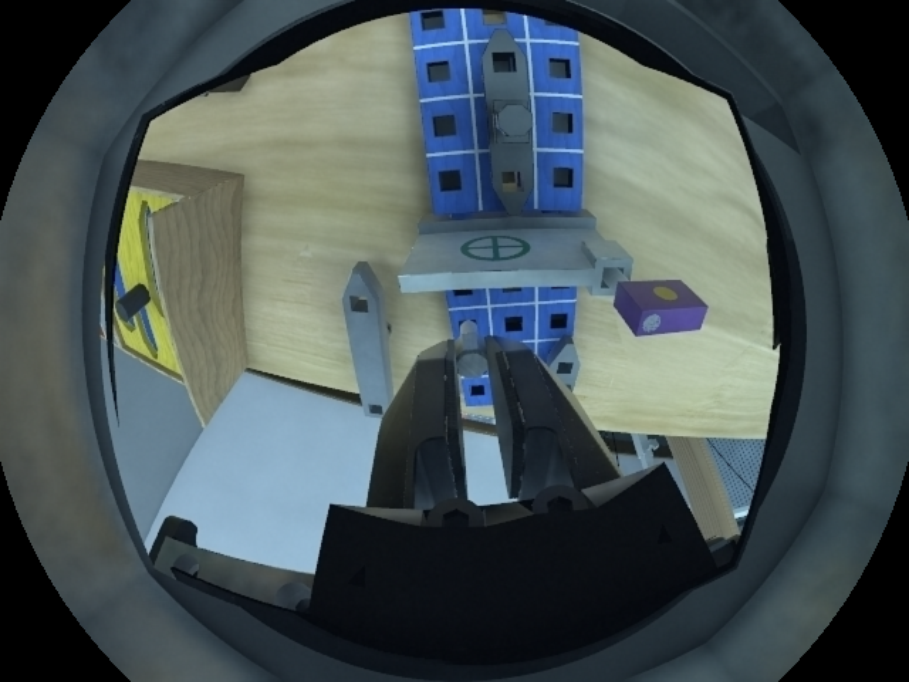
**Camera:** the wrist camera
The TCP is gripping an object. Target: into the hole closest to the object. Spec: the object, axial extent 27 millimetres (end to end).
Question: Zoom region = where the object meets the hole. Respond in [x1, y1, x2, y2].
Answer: [380, 270, 530, 420]
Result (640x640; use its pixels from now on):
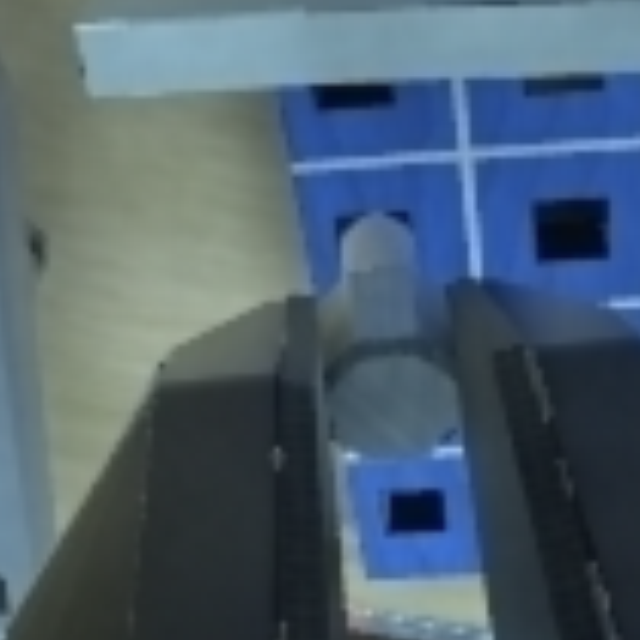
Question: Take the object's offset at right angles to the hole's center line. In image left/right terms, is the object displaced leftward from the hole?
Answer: No
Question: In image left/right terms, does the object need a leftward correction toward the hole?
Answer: Yes
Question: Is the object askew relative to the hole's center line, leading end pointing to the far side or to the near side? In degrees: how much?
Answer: far side, 7.0°
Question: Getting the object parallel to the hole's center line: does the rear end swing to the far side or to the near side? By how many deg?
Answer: far side, 7.0°
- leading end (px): (376, 232)
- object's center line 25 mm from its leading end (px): (392, 393)
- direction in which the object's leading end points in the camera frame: [-0.01, -0.51, 0.86]
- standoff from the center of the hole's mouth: 27 mm
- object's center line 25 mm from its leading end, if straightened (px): (363, 423)
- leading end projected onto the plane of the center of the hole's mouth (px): (386, 86)
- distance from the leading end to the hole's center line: 4 mm
